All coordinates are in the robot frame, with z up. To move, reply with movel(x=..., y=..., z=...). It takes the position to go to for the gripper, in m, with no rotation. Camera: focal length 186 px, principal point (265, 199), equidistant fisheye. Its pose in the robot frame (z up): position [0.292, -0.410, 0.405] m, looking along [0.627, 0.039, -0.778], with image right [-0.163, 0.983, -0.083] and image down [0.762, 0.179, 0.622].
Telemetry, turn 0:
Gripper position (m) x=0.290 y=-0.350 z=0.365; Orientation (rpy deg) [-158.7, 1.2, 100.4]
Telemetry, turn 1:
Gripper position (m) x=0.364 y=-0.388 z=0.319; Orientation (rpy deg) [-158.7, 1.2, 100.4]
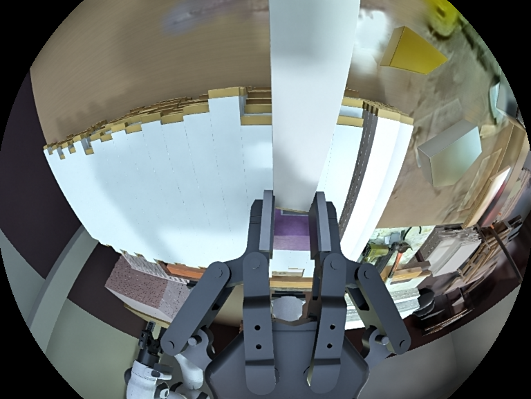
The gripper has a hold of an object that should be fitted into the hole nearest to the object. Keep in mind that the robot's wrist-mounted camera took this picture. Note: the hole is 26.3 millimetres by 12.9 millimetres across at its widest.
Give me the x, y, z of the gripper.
x=0.364 y=-0.388 z=0.319
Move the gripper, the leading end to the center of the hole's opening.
movel(x=0.378, y=-0.377, z=0.299)
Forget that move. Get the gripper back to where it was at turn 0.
movel(x=0.290, y=-0.350, z=0.365)
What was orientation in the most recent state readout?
[-158.7, 1.2, 100.4]
